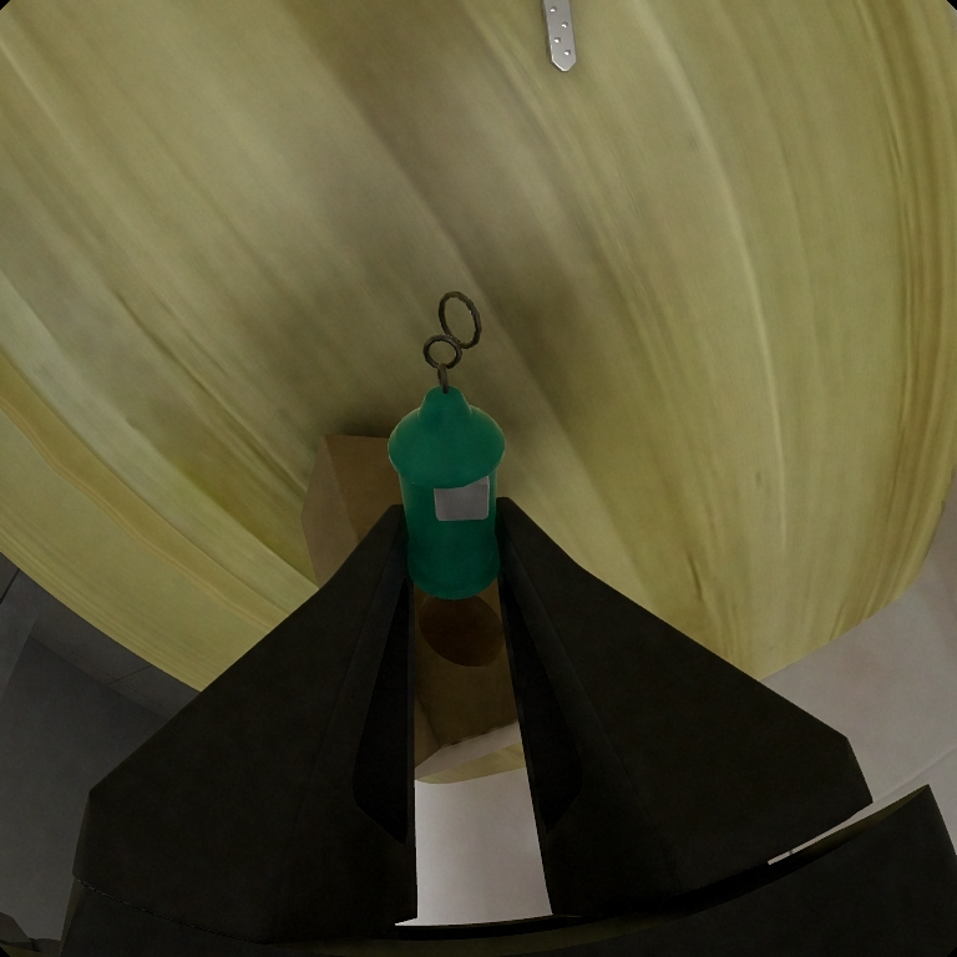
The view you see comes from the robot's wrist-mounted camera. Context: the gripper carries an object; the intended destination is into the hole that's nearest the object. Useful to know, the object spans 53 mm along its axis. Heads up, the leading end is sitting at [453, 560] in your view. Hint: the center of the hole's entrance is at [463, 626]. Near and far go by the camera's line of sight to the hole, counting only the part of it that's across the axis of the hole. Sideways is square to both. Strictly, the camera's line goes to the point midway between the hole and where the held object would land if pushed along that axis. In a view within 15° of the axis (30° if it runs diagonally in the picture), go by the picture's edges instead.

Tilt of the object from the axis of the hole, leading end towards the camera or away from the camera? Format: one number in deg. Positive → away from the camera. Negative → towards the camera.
18

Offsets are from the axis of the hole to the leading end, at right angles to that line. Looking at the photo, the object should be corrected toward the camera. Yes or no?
No

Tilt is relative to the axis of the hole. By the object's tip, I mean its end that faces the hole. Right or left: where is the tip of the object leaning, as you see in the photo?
right

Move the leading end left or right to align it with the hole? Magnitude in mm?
right, 10.2 mm
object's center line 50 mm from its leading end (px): [440, 326]
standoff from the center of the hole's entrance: 21.8 mm
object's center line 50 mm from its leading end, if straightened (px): [587, 342]
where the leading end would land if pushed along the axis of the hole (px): [417, 617]
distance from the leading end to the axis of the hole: 11.7 mm
